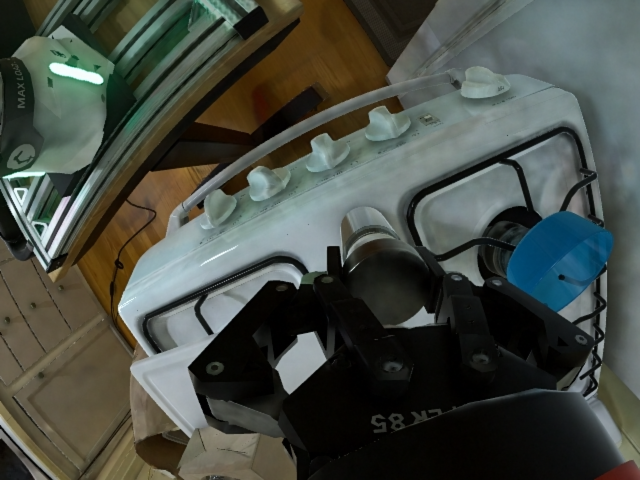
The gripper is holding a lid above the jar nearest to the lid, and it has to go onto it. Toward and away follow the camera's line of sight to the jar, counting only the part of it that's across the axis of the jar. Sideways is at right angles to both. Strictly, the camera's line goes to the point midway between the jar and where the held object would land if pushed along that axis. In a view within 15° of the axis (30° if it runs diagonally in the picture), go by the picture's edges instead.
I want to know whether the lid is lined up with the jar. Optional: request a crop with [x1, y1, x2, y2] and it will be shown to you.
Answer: [300, 190, 470, 360]
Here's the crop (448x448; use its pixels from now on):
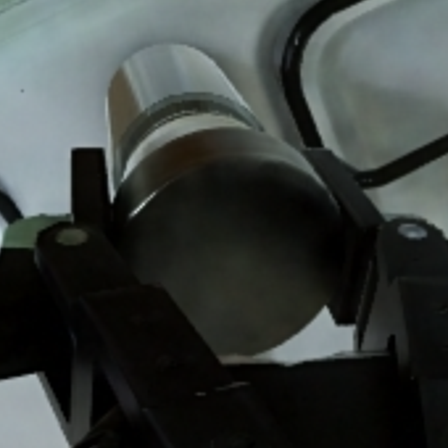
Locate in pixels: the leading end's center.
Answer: (217, 230)
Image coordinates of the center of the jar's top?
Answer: (204, 200)
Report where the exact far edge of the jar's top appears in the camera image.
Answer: (229, 270)
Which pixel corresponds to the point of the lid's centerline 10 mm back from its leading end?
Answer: (227, 257)
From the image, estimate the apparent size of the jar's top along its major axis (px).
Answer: 165
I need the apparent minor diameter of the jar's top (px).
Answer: 151
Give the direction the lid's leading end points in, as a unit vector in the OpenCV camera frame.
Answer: [-0.01, -0.38, 0.92]
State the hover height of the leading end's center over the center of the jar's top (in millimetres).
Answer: 34.6
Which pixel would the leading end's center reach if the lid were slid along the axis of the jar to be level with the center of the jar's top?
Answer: (195, 171)
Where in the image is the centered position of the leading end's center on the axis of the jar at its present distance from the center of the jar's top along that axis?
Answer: (227, 264)
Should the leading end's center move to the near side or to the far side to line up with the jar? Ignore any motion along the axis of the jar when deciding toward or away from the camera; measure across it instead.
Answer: Far side
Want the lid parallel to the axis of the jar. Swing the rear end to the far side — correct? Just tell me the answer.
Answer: No
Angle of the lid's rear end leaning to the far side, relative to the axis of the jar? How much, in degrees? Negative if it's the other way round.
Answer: +6.8
